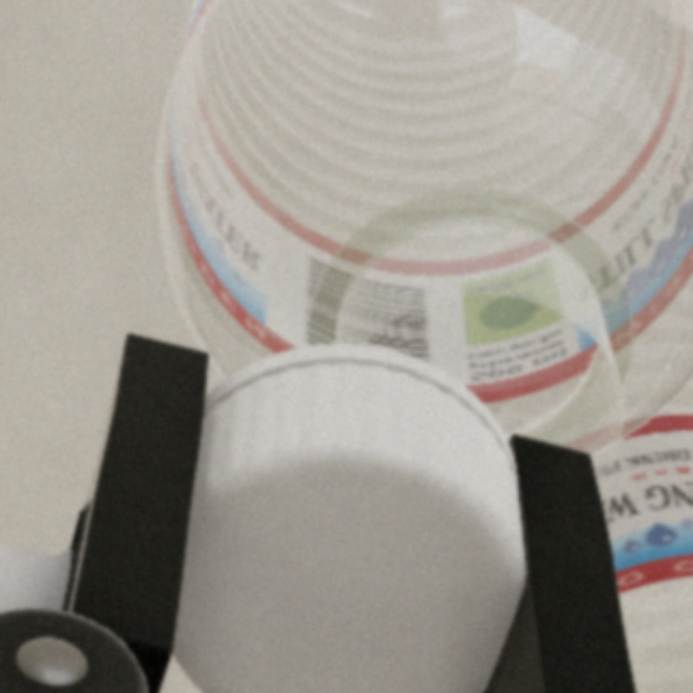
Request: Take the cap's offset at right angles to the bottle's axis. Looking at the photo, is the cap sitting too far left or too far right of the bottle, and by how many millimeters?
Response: Too far left, 11.4 mm

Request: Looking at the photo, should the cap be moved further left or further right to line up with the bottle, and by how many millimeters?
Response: Further right, 11.4 mm

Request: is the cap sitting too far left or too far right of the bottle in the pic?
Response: too far left

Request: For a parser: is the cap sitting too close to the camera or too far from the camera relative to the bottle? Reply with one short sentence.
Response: It is too far from the camera.
